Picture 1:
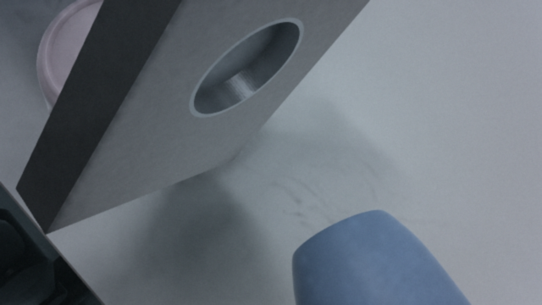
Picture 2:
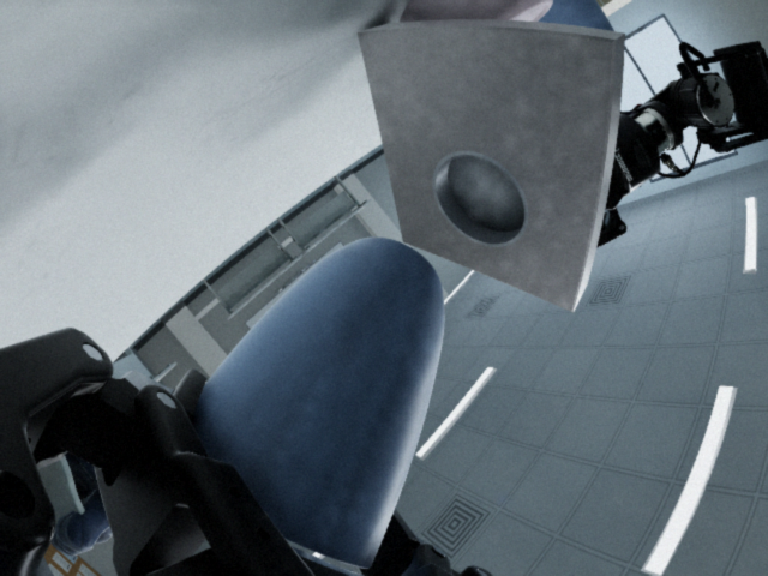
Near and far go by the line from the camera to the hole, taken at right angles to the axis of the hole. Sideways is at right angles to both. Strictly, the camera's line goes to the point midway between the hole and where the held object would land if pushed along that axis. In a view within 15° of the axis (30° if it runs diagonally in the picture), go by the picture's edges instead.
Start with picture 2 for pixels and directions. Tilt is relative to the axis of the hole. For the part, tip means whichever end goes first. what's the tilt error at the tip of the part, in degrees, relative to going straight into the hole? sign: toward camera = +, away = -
-12°
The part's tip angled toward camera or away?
away
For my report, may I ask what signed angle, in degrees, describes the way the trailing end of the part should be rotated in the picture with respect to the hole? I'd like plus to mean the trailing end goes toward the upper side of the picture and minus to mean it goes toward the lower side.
+13°
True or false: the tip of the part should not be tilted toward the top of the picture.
True
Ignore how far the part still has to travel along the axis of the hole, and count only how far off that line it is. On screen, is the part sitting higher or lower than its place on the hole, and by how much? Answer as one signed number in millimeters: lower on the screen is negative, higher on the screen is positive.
+3.1 mm
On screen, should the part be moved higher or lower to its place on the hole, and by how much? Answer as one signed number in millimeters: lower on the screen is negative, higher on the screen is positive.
-3.1 mm
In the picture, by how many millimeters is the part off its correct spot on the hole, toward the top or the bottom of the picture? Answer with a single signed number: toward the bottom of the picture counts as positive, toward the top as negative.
-3.1 mm
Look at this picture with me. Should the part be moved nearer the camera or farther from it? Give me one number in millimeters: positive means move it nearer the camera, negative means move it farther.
-14.7 mm
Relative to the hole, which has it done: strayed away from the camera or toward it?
toward
